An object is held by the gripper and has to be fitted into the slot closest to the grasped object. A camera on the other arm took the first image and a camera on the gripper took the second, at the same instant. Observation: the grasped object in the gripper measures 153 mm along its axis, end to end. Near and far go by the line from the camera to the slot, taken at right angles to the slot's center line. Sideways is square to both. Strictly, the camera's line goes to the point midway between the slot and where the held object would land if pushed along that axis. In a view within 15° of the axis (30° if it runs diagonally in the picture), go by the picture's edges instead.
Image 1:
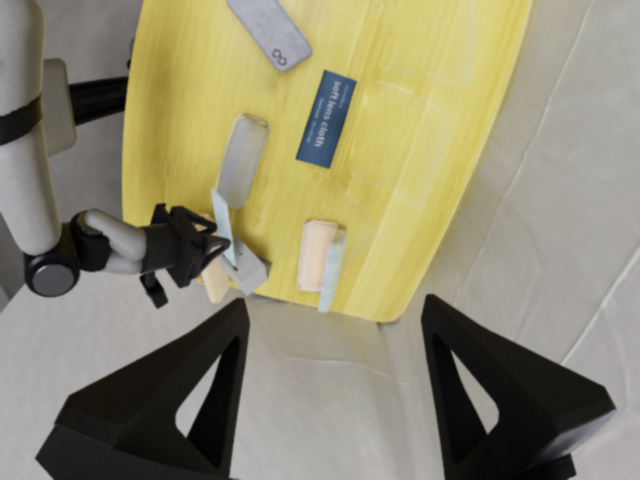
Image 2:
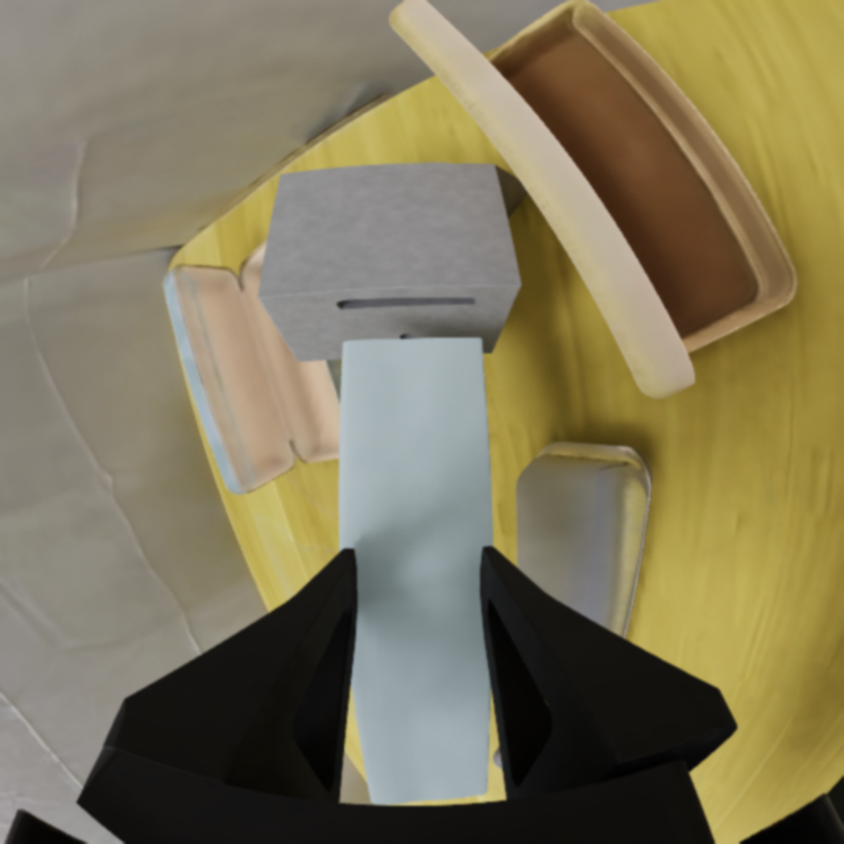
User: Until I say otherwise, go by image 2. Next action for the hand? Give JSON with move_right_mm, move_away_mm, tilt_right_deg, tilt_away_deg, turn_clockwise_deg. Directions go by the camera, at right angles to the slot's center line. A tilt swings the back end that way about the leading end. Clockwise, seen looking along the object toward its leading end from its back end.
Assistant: {"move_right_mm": -1.5, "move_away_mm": 0.0, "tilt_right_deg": 1, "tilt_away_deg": -5, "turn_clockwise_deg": 0}
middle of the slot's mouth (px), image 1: (229, 262)
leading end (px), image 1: (227, 257)
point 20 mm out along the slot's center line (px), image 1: (227, 256)
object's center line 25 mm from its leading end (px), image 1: (226, 249)
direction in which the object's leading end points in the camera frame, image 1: [-0.16, 0.58, 0.80]
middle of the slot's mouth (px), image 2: (406, 301)
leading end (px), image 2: (413, 338)
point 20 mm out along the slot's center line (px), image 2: (409, 359)
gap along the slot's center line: 13 mm
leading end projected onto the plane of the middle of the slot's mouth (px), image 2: (411, 301)
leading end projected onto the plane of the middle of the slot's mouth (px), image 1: (229, 261)
